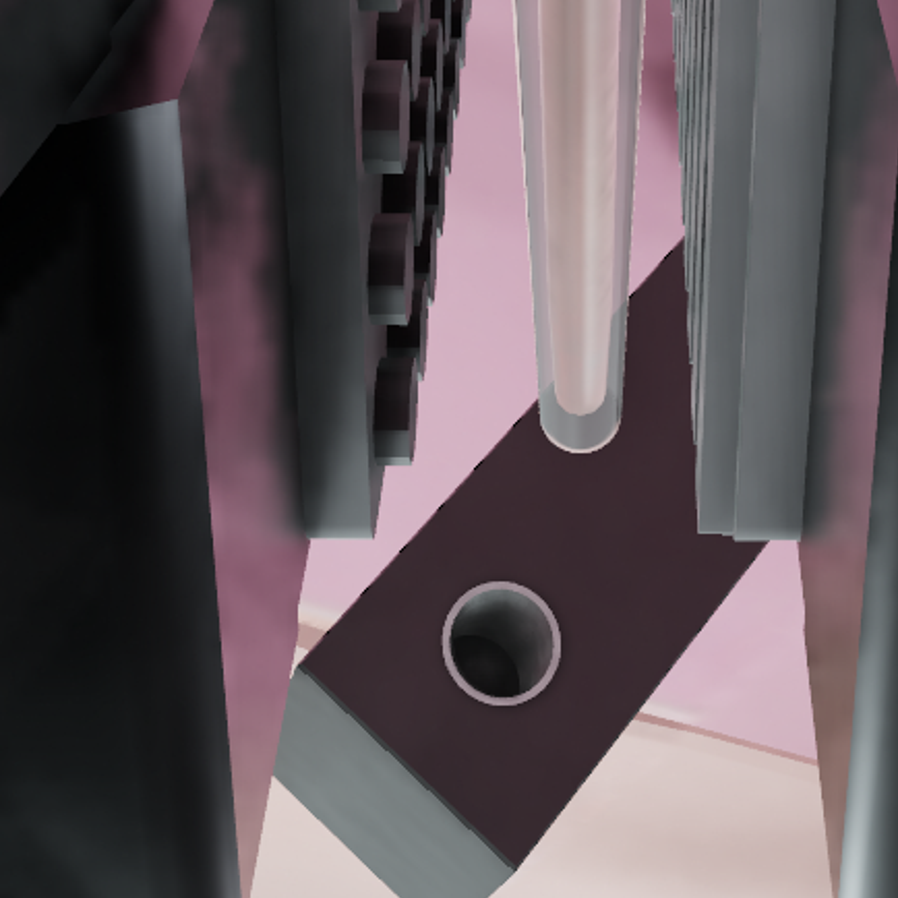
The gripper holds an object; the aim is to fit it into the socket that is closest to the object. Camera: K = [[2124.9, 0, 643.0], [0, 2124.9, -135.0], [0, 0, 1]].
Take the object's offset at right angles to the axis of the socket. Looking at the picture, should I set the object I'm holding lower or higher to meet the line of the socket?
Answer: lower
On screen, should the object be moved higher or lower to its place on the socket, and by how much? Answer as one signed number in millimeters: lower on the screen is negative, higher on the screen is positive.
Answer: -10 mm
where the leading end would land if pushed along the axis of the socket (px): (505, 538)
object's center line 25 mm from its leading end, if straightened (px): (656, 297)
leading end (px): (580, 417)
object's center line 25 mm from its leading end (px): (579, 293)
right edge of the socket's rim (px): (553, 646)
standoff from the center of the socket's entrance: 32 mm
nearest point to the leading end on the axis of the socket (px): (579, 533)
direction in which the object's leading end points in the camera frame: [-0.02, 0.58, 0.81]
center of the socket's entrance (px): (501, 642)
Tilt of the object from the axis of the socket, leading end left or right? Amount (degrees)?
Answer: 13° right
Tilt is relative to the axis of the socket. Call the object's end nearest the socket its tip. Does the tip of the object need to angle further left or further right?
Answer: Further left
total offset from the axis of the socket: 10 mm
